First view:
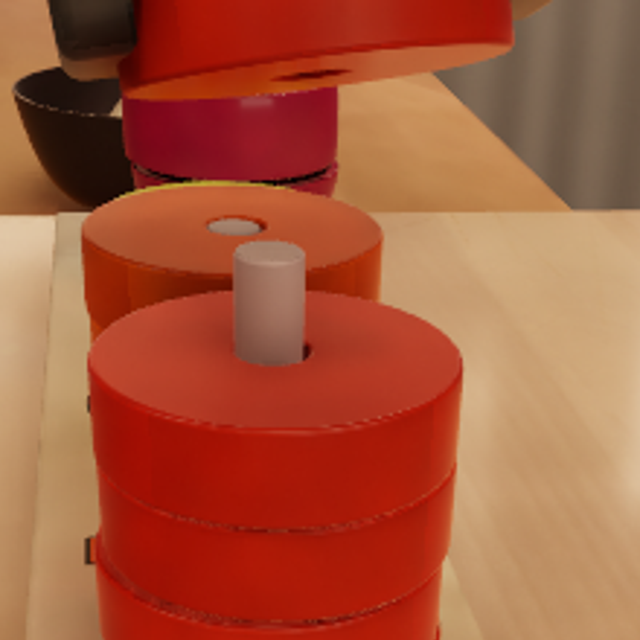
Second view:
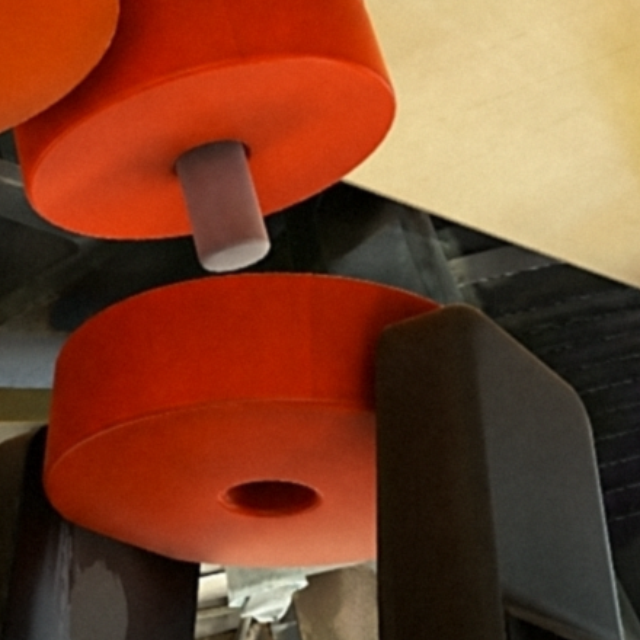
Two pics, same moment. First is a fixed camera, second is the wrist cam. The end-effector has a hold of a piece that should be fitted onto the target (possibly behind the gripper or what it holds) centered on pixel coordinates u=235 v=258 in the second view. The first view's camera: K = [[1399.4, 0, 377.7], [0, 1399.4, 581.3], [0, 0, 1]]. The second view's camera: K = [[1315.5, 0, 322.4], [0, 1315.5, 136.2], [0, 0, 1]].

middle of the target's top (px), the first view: (269, 249)
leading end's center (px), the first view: (318, 74)
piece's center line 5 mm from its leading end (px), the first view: (311, 18)
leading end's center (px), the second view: (278, 378)
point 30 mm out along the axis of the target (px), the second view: (320, 578)
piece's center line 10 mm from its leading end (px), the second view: (277, 494)
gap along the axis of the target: 15 mm
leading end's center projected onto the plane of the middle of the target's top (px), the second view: (236, 223)
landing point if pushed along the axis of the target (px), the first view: (315, 227)

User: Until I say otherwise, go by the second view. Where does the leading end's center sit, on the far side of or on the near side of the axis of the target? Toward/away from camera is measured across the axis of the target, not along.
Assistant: near side

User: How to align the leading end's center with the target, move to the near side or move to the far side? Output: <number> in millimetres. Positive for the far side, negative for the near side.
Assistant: 9

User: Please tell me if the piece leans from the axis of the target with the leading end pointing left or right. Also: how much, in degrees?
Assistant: right, 14.1°

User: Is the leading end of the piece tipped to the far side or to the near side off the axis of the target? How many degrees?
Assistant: far side, 10.9°

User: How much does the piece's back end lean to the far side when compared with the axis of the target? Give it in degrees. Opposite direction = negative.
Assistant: -10.9

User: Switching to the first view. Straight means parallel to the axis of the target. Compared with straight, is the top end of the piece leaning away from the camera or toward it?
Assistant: Away

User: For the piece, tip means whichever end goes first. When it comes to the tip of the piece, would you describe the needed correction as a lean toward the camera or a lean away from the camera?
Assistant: Away

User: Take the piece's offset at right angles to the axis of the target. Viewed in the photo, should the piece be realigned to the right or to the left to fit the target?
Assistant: Left

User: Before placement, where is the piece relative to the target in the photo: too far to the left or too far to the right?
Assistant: It's too far to the right.
